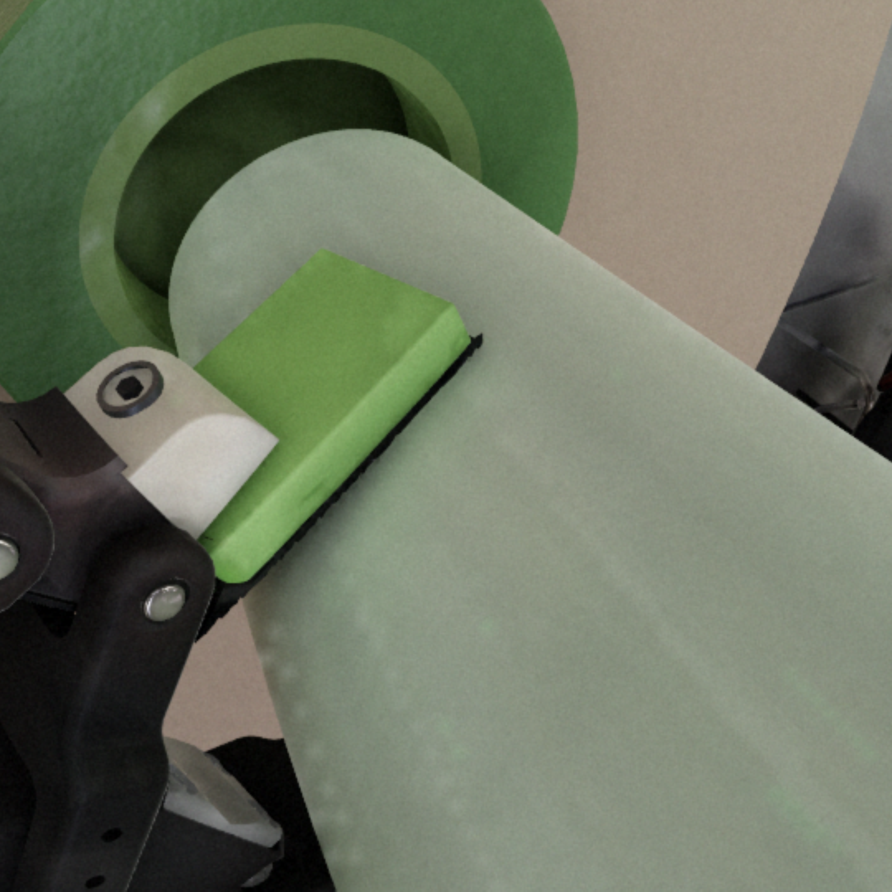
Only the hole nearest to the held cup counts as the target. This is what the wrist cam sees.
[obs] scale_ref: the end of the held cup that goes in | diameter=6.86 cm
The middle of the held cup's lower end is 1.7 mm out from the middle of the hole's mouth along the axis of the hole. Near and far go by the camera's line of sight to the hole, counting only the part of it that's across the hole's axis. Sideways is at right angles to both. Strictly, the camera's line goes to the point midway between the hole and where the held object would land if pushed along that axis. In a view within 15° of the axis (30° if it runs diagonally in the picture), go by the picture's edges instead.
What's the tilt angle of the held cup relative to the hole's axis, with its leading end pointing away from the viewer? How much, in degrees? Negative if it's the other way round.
1
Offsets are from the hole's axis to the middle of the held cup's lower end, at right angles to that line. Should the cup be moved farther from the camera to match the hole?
No
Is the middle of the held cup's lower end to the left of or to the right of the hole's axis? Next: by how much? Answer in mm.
right, 0.5 mm
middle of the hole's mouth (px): (294, 229)
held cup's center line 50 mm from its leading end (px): (440, 436)
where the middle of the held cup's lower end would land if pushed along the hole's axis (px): (325, 271)
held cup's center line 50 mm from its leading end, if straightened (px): (442, 438)
